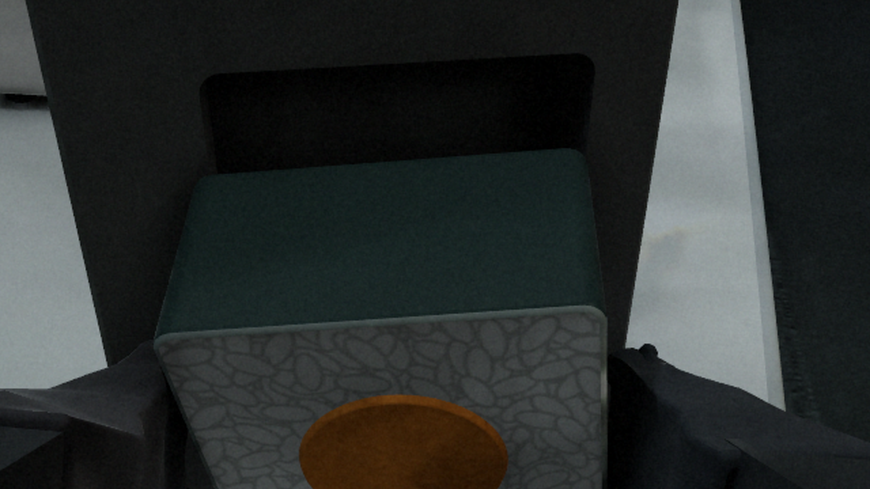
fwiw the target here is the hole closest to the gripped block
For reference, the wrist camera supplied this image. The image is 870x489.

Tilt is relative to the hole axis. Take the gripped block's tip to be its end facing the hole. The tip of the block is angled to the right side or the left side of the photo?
It is angled to the right side.

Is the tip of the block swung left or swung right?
It's swung right.

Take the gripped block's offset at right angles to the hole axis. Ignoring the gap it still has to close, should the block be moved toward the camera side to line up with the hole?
Yes

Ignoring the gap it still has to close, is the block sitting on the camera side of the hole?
No

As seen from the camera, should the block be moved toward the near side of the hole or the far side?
near

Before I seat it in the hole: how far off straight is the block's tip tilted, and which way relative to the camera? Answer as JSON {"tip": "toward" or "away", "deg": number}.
{"tip": "toward", "deg": 5}

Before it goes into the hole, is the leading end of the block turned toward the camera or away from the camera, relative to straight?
toward

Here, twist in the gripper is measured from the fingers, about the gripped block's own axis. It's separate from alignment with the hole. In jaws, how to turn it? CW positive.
+12°

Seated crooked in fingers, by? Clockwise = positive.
-12°

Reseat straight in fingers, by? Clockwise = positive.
+12°

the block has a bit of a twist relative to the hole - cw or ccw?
ccw
